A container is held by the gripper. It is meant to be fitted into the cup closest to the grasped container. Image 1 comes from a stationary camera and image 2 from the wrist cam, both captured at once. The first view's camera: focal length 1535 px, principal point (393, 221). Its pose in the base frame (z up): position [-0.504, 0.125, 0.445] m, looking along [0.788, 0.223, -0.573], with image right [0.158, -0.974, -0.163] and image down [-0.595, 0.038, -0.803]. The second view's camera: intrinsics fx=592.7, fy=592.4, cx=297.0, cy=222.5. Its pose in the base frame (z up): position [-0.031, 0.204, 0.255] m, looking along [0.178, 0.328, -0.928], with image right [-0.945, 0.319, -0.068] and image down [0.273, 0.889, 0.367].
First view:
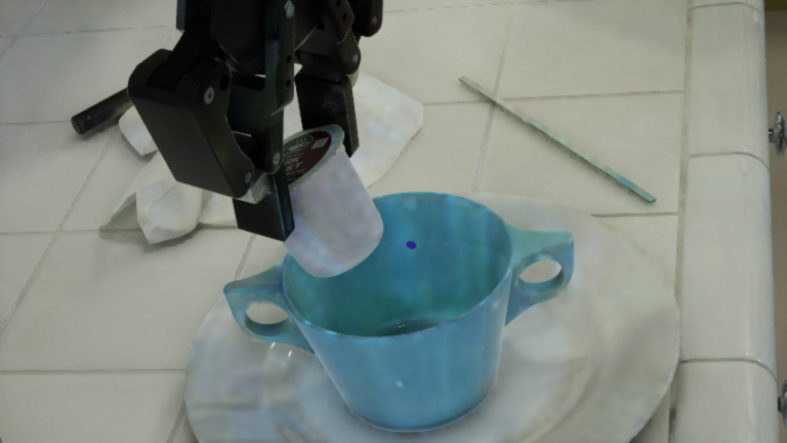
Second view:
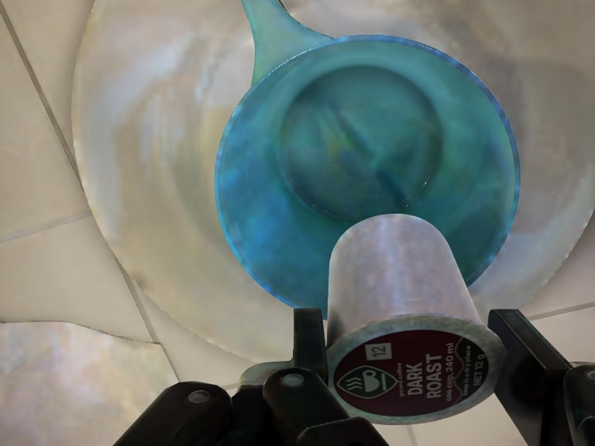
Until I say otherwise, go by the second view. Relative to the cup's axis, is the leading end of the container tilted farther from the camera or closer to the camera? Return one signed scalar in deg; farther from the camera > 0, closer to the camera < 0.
-21
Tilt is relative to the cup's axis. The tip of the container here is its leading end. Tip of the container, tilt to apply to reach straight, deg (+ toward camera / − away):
-21°
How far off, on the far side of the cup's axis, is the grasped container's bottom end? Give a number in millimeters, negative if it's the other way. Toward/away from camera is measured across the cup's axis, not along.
18
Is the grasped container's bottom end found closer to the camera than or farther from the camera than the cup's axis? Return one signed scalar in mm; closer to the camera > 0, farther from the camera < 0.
-18
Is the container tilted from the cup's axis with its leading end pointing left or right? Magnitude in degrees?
left, 1°
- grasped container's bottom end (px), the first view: (347, 250)
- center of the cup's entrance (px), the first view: (395, 260)
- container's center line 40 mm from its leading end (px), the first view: (295, 174)
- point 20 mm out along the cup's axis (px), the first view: (387, 221)
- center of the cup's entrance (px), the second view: (364, 193)
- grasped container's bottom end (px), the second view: (387, 252)
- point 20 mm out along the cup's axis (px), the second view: (366, 215)
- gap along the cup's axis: 8 mm
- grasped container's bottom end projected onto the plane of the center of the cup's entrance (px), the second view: (386, 242)
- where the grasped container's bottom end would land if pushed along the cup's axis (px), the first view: (351, 265)
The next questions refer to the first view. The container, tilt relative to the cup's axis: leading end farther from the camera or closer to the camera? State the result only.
closer
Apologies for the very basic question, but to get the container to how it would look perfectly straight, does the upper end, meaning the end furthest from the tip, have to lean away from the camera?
No
